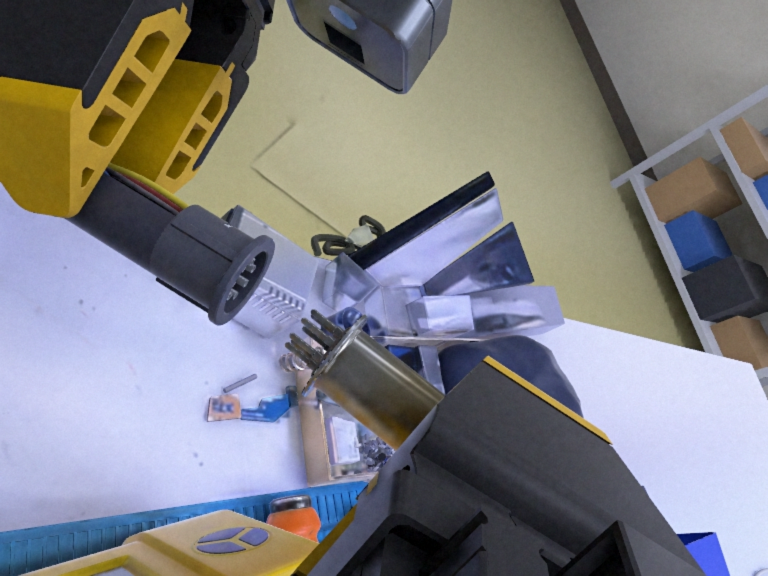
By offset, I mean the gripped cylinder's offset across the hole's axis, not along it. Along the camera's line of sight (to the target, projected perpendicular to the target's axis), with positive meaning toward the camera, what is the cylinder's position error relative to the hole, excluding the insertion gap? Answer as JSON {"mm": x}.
{"mm": 1.8}
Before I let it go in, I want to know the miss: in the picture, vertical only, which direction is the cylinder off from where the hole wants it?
Down
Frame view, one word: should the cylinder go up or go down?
up
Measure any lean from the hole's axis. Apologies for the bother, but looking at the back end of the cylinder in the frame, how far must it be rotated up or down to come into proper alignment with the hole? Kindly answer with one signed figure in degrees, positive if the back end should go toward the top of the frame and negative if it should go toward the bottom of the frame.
+6°
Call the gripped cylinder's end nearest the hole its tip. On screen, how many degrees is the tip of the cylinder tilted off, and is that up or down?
6°, up
